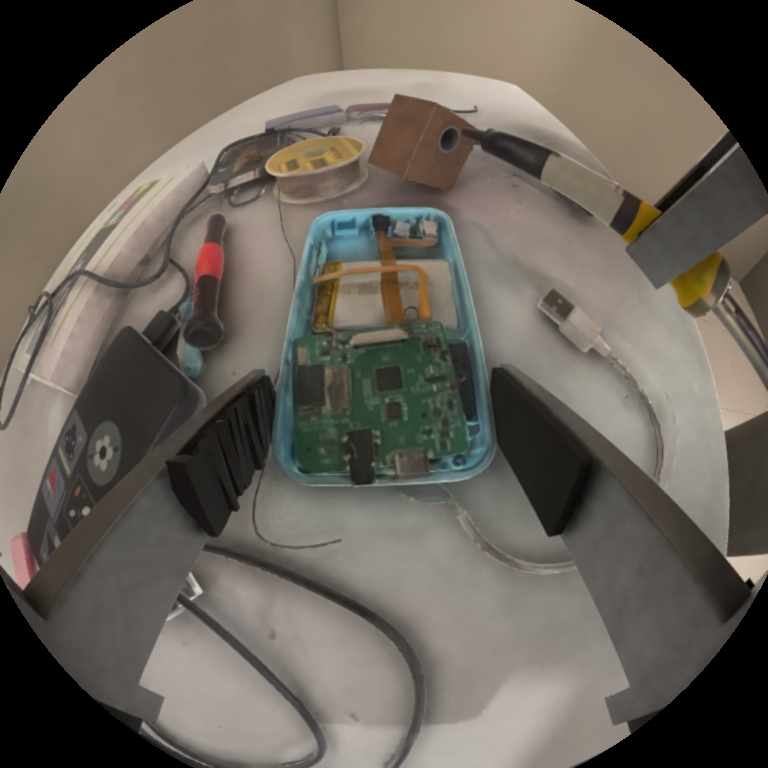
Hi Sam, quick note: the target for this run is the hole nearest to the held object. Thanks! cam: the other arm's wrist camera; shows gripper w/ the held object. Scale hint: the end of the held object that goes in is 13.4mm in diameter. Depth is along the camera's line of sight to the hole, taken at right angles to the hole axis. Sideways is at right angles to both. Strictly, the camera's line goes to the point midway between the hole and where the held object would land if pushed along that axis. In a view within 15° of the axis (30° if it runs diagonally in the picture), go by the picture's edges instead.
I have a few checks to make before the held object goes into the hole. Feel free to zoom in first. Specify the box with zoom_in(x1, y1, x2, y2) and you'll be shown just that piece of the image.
zoom_in(400, 70, 550, 220)
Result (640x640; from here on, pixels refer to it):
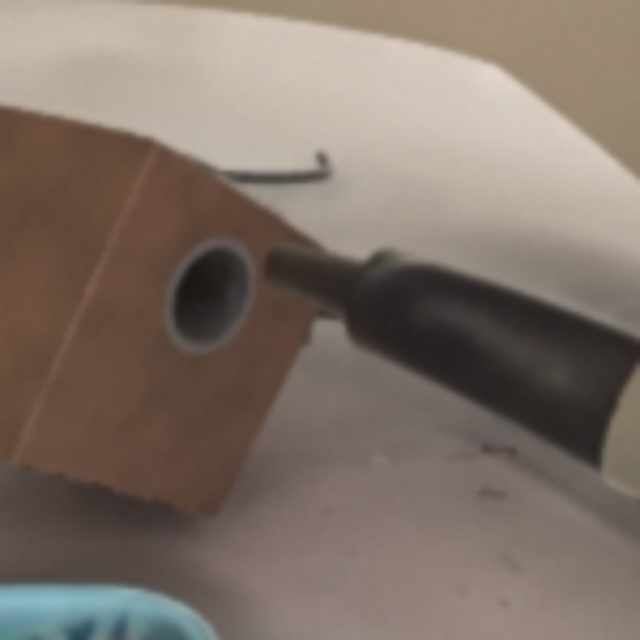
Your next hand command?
Swing the held object's back end 3° down in the image and 6° towards the camera, pivoting on its leading end. Shift the held object 7.2 mm down in the image and 4.6 mm away from the camera. Then guide it straight in.
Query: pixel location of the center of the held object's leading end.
(278, 264)
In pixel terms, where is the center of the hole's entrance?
(211, 296)
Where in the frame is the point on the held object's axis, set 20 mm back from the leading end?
(431, 319)
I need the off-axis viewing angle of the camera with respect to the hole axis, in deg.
53
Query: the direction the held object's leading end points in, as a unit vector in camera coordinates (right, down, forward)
[-0.71, -0.63, 0.31]
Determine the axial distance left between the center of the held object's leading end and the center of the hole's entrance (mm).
10.6
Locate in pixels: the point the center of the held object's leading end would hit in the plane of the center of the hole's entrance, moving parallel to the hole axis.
(208, 239)
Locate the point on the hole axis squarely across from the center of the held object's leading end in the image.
(278, 323)
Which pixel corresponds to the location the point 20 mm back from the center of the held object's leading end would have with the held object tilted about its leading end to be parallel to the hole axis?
(420, 323)
